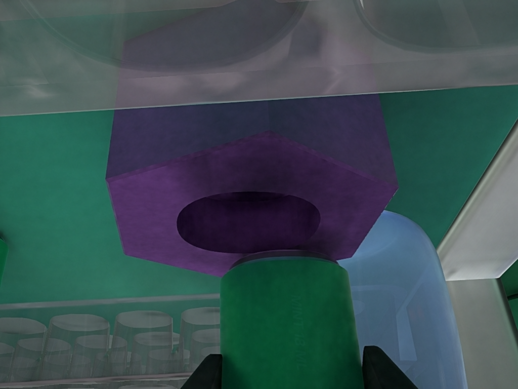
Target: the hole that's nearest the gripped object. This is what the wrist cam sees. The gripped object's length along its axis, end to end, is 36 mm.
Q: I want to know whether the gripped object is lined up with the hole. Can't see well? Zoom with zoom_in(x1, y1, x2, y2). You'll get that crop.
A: zoom_in(140, 69, 460, 389)
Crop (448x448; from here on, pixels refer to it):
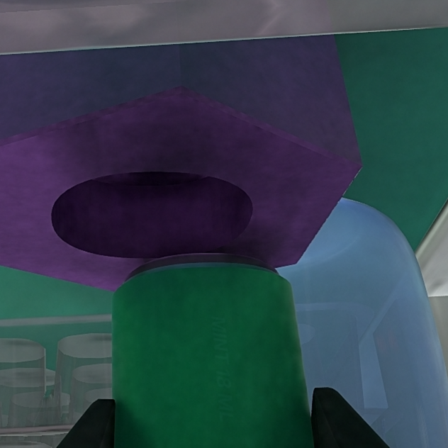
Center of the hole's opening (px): [152, 219]
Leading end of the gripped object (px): [199, 276]
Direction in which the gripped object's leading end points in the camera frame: [-0.04, -0.86, 0.51]
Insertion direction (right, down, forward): [-0.04, -0.86, 0.52]
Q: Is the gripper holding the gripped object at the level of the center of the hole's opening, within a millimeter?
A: No
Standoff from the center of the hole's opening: 0.4 cm
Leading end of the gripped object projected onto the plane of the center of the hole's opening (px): [198, 257]
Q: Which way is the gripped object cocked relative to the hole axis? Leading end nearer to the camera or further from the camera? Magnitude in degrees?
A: 0°
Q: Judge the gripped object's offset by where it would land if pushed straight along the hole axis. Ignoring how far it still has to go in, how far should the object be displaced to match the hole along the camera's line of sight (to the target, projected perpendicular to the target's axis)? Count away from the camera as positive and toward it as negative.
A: -15 mm
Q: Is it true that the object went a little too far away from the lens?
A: Yes
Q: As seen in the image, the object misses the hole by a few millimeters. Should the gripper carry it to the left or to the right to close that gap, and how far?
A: To the left, 7 mm
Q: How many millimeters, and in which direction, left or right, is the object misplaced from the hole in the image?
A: 7 mm, right
